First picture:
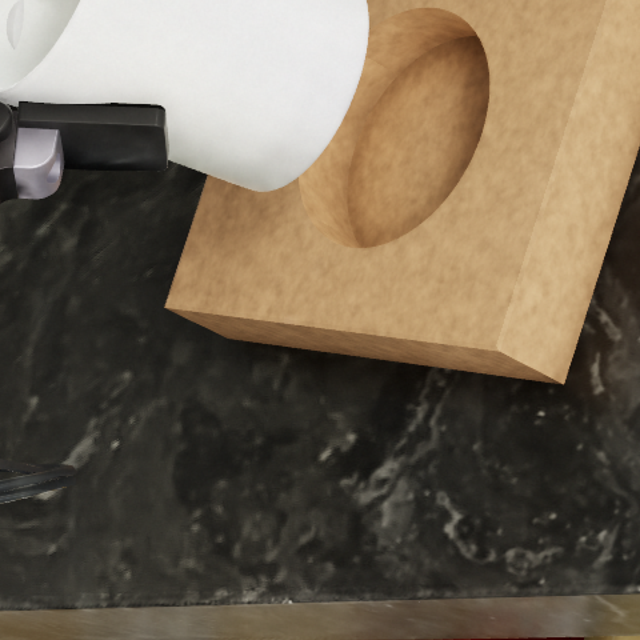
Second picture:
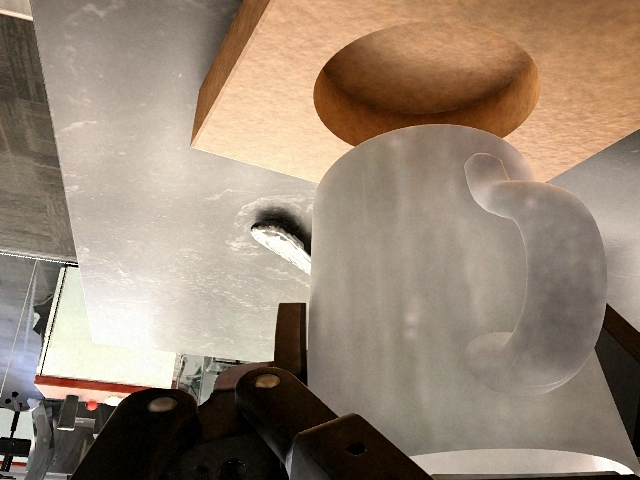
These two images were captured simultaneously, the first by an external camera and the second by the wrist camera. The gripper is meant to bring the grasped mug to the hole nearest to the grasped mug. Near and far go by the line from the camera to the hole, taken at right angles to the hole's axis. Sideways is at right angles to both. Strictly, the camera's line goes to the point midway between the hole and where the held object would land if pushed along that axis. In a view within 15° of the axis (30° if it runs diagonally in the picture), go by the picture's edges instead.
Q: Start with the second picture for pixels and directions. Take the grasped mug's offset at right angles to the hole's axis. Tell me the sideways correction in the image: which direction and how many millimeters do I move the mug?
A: Right, 1 mm
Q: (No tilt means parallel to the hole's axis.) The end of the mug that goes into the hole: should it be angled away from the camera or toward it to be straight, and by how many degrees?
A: Toward the camera, 11°
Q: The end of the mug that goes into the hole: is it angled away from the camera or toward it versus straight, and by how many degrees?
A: Away from the camera, 11°
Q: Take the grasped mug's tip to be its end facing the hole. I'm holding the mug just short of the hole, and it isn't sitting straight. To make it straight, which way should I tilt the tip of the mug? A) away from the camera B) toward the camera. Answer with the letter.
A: B
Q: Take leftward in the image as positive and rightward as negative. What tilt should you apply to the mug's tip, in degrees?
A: -6°
